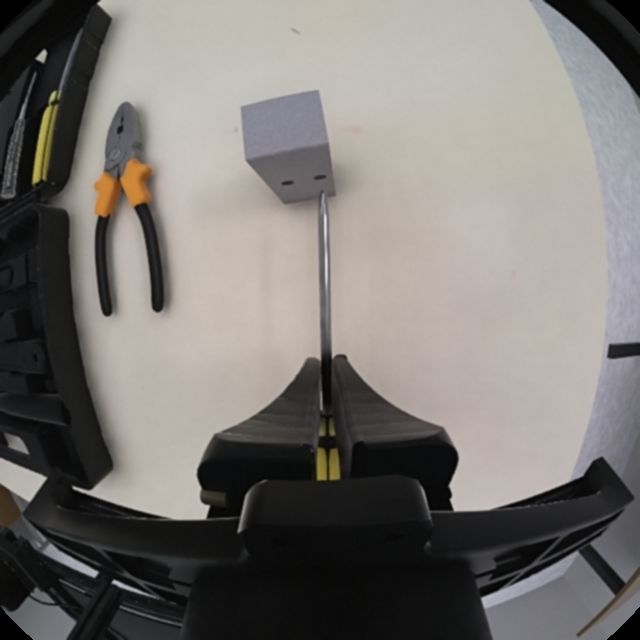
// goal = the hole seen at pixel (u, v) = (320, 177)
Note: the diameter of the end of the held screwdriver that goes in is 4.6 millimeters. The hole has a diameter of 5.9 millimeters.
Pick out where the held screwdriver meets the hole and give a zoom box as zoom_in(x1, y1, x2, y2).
zoom_in(270, 150, 390, 270)
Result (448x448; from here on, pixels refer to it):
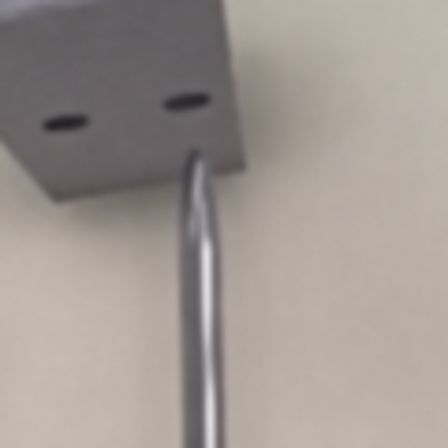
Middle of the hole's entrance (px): x=187, y=102
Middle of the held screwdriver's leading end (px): x=197, y=151
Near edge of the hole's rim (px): x=185, y=93
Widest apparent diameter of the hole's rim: 50 px
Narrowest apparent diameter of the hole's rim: 16 px
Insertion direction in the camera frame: [-0.14, -0.98, -0.13]
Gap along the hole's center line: 9.3 mm
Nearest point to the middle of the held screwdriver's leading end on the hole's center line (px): x=198, y=174
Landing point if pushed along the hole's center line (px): x=184, y=74
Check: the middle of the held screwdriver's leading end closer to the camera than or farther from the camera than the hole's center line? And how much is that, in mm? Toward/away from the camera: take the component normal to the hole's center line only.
Closer, 9.3 mm
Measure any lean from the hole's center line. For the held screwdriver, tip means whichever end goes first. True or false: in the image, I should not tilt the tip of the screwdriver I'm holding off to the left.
False
